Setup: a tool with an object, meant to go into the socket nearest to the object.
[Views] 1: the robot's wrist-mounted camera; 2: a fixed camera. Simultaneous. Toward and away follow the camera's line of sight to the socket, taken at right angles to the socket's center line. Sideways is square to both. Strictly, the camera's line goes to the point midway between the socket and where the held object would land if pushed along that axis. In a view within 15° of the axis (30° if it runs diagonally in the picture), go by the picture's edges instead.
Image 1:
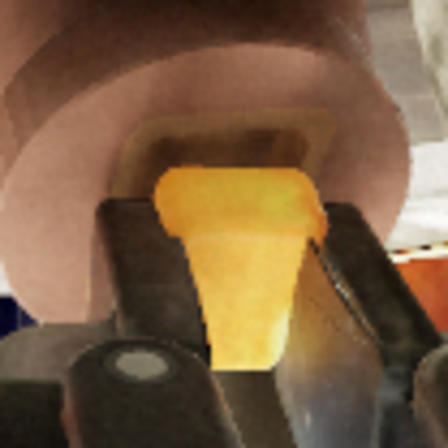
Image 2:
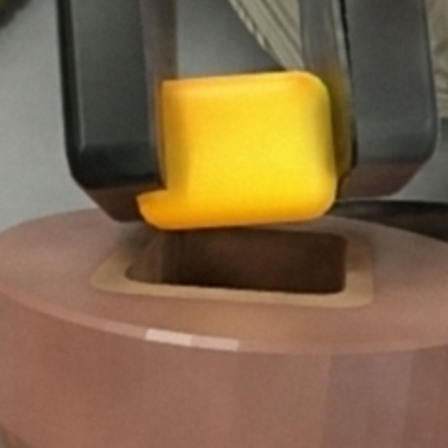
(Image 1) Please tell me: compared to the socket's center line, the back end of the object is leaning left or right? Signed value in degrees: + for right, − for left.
-6

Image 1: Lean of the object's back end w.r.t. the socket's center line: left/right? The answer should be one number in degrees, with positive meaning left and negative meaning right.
+6

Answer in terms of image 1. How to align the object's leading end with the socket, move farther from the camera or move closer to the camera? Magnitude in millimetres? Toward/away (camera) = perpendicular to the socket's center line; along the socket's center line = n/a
farther, 0.1 mm

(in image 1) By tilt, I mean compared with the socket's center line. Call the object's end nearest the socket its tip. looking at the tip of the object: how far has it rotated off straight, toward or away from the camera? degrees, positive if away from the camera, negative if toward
+8°

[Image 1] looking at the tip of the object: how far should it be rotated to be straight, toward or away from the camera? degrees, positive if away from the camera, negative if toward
-8°
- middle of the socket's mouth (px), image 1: (205, 214)
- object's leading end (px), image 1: (215, 235)
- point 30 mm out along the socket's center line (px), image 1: (288, 424)
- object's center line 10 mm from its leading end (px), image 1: (227, 295)
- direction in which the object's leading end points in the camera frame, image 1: [0.02, -0.56, 0.83]
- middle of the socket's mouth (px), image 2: (247, 254)
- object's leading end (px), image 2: (251, 215)
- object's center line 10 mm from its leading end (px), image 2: (242, 103)
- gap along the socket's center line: 3.6 mm
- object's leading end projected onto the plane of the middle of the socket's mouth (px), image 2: (248, 254)
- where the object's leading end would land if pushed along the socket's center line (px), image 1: (206, 213)

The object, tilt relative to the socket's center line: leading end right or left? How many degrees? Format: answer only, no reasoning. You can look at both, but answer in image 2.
right, 9°

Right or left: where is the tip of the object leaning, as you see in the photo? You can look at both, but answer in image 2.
right

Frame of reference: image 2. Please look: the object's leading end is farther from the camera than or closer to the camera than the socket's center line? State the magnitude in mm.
farther, 0.1 mm
